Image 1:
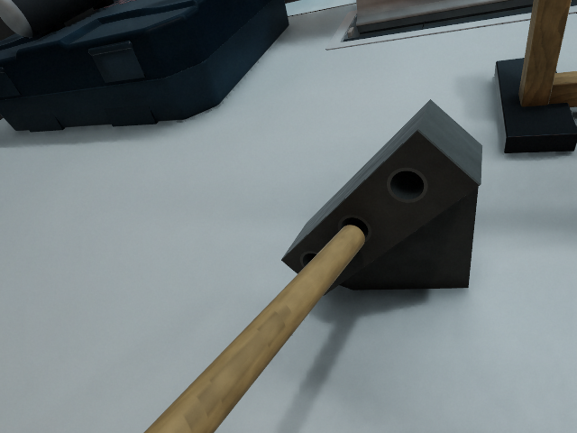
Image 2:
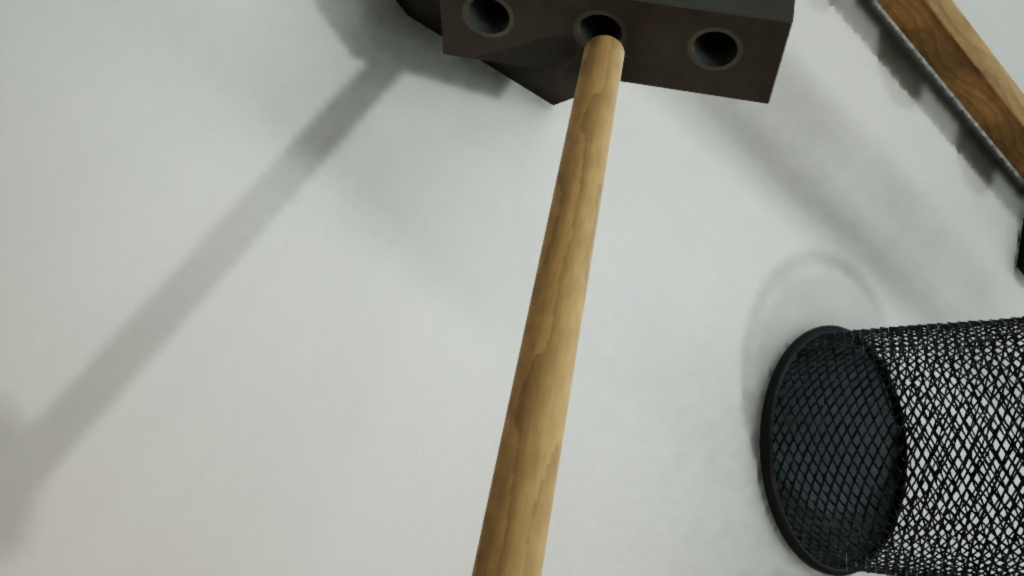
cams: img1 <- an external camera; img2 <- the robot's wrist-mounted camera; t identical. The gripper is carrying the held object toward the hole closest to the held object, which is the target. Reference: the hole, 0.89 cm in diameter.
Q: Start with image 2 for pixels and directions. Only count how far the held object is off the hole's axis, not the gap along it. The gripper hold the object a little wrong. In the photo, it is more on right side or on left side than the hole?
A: Right side
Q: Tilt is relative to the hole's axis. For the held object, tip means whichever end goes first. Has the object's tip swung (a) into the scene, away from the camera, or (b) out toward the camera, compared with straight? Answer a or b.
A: a
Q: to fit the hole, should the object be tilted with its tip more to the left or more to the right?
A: right
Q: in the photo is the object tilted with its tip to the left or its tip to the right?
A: left
